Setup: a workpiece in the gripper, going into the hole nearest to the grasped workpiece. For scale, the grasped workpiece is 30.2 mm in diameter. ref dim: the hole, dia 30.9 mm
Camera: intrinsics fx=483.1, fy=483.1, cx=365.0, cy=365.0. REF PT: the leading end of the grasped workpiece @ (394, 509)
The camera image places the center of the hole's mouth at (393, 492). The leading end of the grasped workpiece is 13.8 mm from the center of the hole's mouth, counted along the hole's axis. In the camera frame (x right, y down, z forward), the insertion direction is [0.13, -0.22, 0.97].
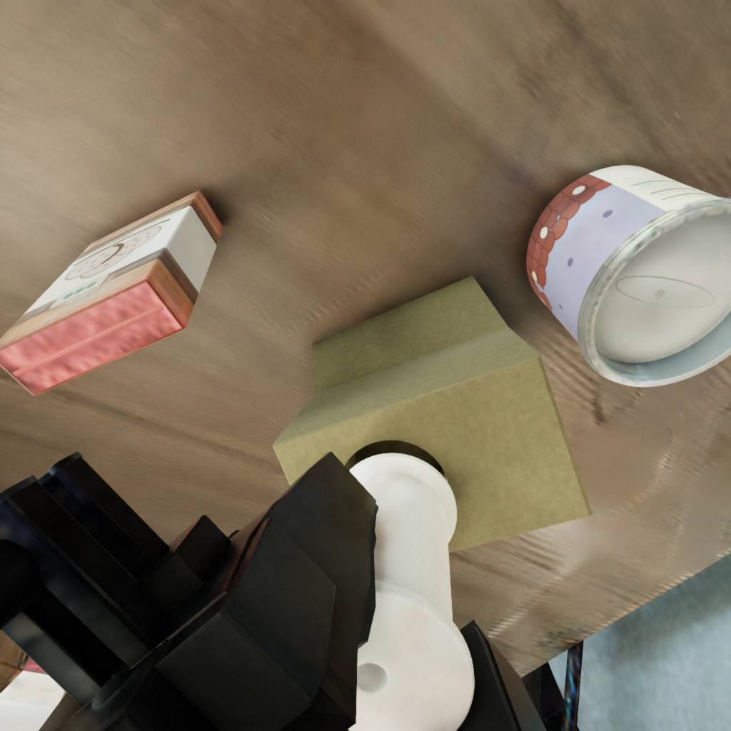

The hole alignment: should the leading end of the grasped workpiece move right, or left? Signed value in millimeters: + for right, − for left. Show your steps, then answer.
Leading end at (394, 509), hole at (393, 492)
Gap along the axis ≈ 13.8 mm
Pushed straight in, it lands at (398, 484)
Its miss has a component of 3.9 px right
Scale that way ≈ 3.63 px/mm
Offset = 3.9 / 3.63 = 1.1 mm
So: -1.1
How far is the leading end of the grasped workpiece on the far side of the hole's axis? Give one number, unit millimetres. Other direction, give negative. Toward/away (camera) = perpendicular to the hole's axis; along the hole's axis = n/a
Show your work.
Leading end at (394, 509), hole at (393, 492)
Gap along the axis ≈ 13.8 mm
Pushed straight in, it lands at (398, 484)
Its miss has a component of 9.1 px to the near side
Scale that way ≈ 3.3 px/mm
Offset = 9.1 / 3.3 = 2.8 mm
So: -2.8
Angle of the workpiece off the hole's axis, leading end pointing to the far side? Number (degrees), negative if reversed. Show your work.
If it were straight, the workpiece would be seen about 29° from end-on
It's seen about 29° from end-on
Its rear end leans 29 - 29 = 0°
So: 0
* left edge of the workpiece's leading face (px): (335, 498)
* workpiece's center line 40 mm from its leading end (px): (377, 629)
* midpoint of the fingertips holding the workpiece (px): (379, 590)
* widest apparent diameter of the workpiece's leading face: 122 px
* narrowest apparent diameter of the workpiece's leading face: 109 px
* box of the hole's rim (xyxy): [338, 440, 449, 542]
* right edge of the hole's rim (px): (448, 502)
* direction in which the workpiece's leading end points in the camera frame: [0.13, -0.22, 0.97]
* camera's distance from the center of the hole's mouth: 13.9 cm
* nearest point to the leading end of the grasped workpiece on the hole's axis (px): (389, 518)
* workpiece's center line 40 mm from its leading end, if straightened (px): (378, 629)
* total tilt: 0°
